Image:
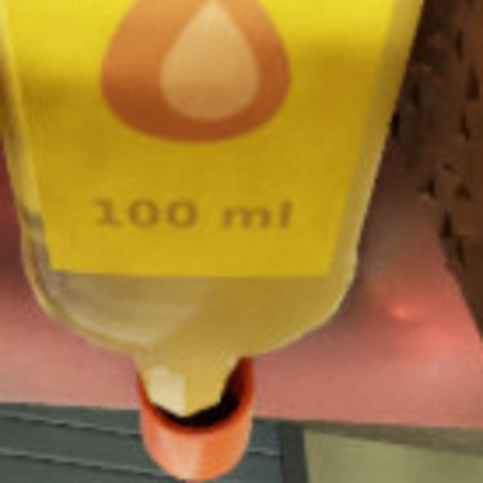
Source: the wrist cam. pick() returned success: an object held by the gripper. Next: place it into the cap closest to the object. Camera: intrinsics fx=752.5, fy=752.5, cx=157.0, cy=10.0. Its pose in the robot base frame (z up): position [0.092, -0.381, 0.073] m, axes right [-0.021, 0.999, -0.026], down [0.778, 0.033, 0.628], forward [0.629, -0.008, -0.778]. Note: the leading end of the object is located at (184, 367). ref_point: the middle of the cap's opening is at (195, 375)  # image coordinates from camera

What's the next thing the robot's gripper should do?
Shift the object 2 mm right. Then guide it straight in.
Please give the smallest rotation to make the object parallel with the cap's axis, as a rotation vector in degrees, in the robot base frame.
[0, 0, 1]
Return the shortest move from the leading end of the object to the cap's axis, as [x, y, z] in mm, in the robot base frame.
[-0.1, 2.0, 0.1]
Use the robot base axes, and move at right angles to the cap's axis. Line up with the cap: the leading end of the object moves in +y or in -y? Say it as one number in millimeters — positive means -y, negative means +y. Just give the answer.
-2
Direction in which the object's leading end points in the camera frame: [0.01, 0.77, 0.63]
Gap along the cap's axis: 3 mm
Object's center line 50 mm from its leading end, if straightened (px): (182, 180)
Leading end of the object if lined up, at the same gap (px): (195, 368)
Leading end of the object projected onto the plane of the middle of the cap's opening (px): (184, 375)
